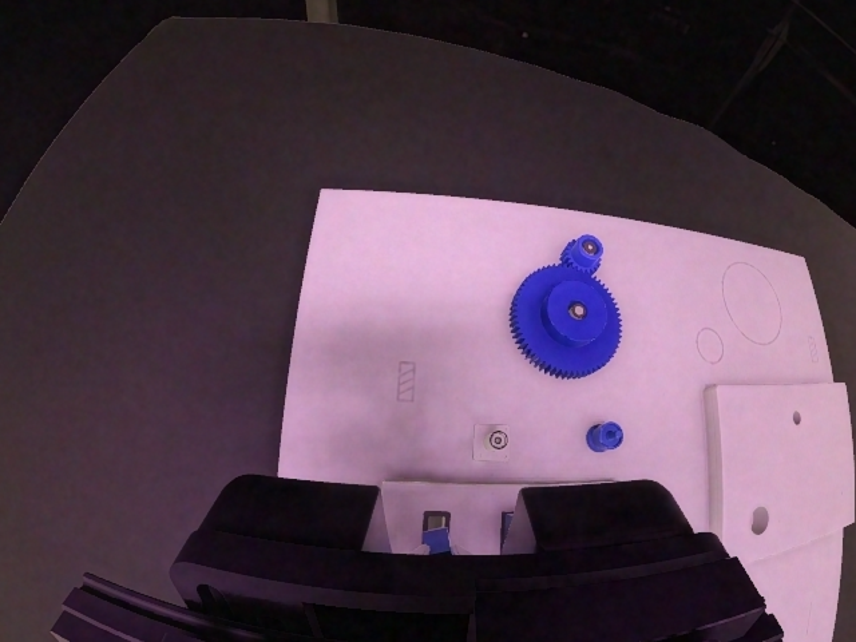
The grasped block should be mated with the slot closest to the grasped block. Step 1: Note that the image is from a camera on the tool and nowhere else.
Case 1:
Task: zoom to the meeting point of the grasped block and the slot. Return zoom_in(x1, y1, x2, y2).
zoom_in(400, 480, 540, 620)
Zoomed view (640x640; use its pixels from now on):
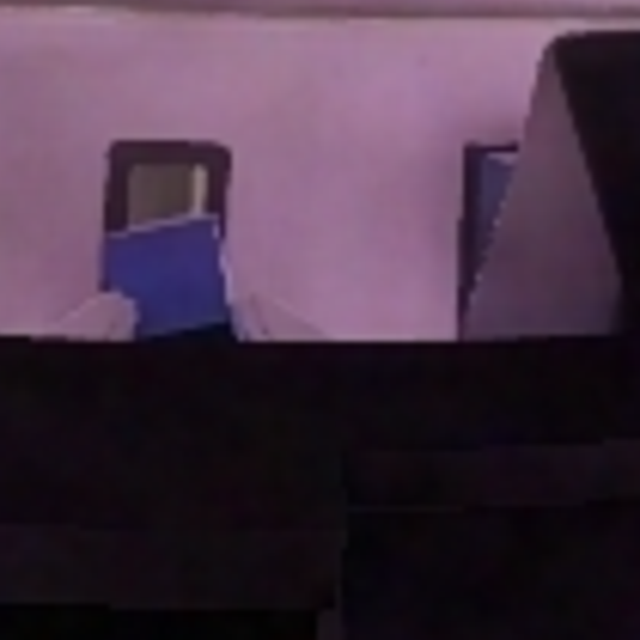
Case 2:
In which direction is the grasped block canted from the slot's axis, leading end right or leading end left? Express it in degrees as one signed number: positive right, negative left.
4.9
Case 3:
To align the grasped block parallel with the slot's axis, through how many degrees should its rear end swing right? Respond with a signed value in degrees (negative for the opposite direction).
4.9
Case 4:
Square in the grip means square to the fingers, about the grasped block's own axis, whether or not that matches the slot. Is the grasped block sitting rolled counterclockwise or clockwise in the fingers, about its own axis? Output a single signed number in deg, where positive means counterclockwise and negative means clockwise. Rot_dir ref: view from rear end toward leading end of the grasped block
13.2
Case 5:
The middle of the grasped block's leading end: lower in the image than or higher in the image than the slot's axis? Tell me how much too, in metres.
Lower, 0.0026 m
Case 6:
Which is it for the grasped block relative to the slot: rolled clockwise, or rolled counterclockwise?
Counterclockwise
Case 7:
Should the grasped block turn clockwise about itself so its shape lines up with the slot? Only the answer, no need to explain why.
Yes
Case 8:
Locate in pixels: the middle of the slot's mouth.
x=164, y=260
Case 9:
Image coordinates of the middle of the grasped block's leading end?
x=183, y=316
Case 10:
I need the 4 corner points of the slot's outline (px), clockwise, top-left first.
x=130, y=163, x=206, y=166, x=197, y=355, x=121, y=353
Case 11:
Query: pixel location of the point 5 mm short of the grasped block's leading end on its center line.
x=184, y=328
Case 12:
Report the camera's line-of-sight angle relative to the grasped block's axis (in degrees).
13.1°
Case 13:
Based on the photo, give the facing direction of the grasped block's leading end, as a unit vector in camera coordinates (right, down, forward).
[0.02, 0.30, 0.95]
